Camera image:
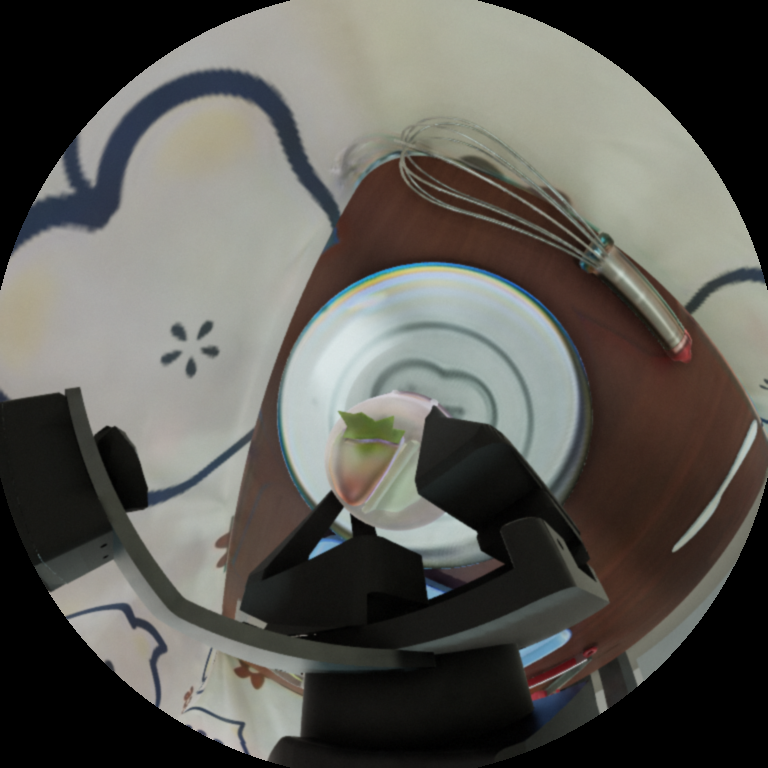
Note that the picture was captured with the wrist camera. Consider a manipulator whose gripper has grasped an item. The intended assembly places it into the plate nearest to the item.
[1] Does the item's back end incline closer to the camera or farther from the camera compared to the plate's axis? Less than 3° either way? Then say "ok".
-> ok
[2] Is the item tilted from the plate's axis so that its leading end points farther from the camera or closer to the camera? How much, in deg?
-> Farther, 1°
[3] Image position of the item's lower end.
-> (403, 449)
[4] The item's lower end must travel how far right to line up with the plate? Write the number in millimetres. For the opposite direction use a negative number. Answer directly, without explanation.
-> 11.9
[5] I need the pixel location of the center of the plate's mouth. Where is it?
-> (428, 442)
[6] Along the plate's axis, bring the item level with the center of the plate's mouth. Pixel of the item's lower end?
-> (405, 445)
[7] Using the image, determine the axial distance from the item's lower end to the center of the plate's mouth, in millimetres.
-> 7.1 mm
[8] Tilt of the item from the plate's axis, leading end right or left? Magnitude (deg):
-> Right, 3°
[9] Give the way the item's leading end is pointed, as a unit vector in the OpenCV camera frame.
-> [0.28, -0.09, 0.96]
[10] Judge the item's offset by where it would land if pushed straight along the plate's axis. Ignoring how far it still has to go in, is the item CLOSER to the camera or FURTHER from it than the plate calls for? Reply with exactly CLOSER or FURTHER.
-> FURTHER
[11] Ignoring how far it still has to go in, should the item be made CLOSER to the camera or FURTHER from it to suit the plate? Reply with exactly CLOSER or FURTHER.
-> CLOSER
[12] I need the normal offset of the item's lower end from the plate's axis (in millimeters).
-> 13.4 mm
